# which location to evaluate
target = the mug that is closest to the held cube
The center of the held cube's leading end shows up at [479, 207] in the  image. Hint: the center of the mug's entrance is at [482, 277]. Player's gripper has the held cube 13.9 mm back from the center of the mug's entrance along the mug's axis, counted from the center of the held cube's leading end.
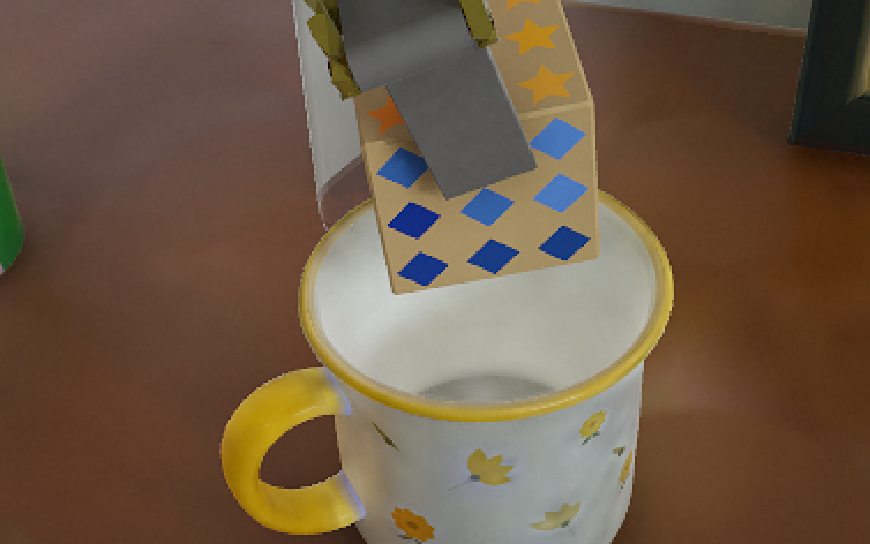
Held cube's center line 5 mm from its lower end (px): [477, 194]
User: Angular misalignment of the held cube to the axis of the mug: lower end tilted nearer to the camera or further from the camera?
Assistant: Further
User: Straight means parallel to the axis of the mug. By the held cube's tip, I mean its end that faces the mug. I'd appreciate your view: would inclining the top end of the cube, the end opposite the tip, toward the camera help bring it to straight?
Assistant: No
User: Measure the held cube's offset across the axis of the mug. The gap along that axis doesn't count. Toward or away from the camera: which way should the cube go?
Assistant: Toward the camera
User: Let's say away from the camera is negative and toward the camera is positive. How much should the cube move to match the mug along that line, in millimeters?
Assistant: +14.1 mm
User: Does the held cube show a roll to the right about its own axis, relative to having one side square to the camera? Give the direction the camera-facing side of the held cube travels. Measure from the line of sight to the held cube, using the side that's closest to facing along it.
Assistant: Yes
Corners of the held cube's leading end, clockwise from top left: [370, 158], [559, 122], [600, 261], [392, 298]
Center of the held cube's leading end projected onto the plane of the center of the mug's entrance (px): [480, 245]
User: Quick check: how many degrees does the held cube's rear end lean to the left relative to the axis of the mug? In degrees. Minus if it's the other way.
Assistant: 4
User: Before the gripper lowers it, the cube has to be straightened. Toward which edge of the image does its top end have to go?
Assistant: Right
